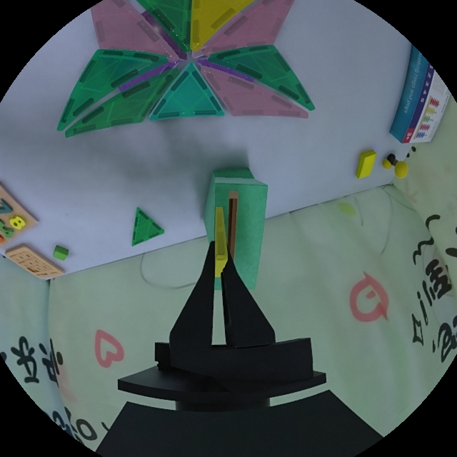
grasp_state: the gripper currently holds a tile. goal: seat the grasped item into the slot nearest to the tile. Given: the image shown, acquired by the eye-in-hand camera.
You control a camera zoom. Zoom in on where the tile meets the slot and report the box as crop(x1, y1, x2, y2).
crop(120, 130, 300, 310)
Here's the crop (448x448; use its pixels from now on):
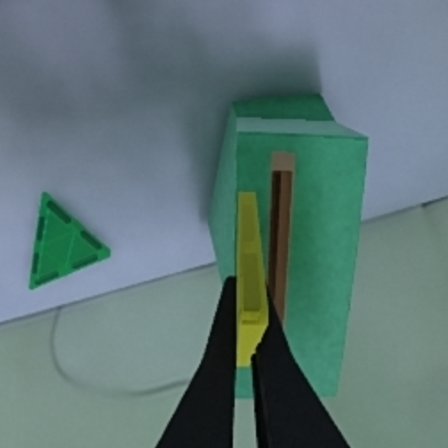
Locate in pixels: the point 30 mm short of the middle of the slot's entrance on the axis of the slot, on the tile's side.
(285, 302)
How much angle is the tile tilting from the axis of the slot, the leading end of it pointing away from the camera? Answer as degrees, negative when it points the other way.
-3
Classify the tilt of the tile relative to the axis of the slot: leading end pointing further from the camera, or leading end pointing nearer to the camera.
Nearer
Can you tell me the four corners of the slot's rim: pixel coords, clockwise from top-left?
(272, 170), (292, 170), (281, 344), (264, 344)
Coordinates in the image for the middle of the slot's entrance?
(277, 264)
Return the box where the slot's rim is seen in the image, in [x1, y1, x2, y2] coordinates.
[264, 170, 292, 344]
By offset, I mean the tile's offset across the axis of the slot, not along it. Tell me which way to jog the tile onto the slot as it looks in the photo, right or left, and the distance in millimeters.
Right, 13.3 millimeters
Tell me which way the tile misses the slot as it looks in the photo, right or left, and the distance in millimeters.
Left, 13.3 millimeters
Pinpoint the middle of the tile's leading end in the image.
(244, 285)
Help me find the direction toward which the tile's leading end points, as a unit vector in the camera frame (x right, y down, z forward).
[-0.06, -0.42, 0.90]
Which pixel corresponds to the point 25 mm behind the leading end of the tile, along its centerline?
(245, 326)
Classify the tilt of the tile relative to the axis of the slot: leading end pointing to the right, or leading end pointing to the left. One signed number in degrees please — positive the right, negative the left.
1
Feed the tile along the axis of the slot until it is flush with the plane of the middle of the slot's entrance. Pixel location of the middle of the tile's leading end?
(243, 271)
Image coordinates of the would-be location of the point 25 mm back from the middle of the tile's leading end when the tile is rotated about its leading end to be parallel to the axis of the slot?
(245, 321)
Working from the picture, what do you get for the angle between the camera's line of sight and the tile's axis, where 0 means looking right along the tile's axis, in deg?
30
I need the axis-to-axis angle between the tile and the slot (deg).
4
